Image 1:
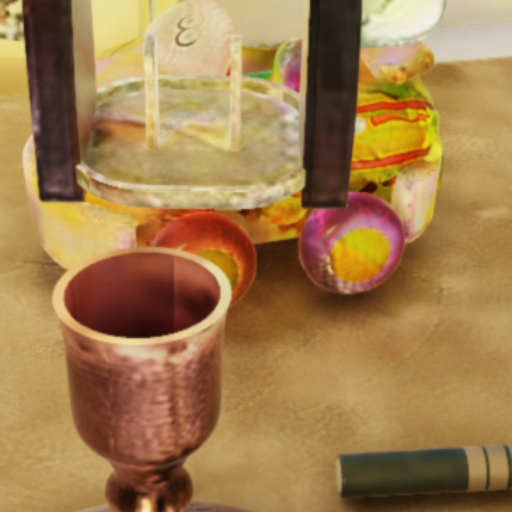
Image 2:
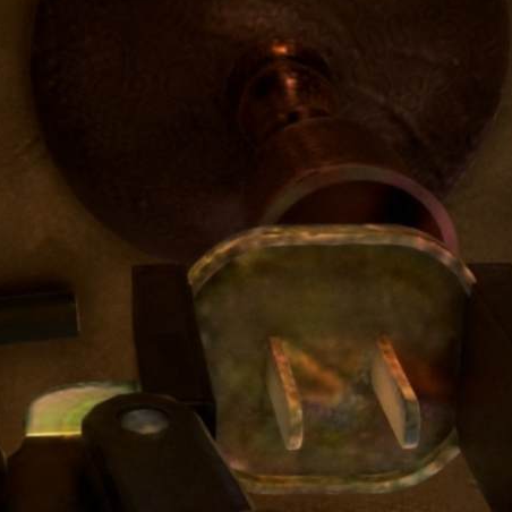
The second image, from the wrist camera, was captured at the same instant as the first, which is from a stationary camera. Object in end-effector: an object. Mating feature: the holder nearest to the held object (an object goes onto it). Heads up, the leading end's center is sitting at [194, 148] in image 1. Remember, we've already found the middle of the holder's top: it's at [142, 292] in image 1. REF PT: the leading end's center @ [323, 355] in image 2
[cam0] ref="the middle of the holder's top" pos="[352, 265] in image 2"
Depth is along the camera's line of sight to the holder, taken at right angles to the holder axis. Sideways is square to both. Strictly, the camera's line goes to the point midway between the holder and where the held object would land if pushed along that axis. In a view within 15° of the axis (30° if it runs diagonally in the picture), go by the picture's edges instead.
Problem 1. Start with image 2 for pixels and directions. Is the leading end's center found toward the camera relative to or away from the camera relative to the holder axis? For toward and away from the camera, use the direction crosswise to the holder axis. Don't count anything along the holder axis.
toward
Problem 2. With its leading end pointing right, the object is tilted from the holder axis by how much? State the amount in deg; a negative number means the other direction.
-1
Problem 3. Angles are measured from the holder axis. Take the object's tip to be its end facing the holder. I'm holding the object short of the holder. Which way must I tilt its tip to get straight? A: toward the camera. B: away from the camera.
A
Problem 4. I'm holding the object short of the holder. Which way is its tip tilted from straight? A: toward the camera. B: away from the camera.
B
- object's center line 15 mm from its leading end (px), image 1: [193, 61]
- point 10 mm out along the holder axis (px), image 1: [140, 241]
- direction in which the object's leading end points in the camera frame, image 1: [-0.01, 0.82, 0.58]
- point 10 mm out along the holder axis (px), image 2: [367, 298]
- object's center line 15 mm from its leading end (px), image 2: [347, 414]
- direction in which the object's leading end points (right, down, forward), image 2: [0.00, -0.30, 0.96]
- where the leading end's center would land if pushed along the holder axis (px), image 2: [288, 253]
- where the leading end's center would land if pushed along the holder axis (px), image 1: [197, 300]
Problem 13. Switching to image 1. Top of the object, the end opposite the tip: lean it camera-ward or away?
Away
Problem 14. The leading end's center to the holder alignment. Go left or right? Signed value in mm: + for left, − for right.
+9.0
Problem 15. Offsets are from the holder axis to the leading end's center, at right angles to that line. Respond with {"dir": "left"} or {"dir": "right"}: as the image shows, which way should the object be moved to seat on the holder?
{"dir": "left"}
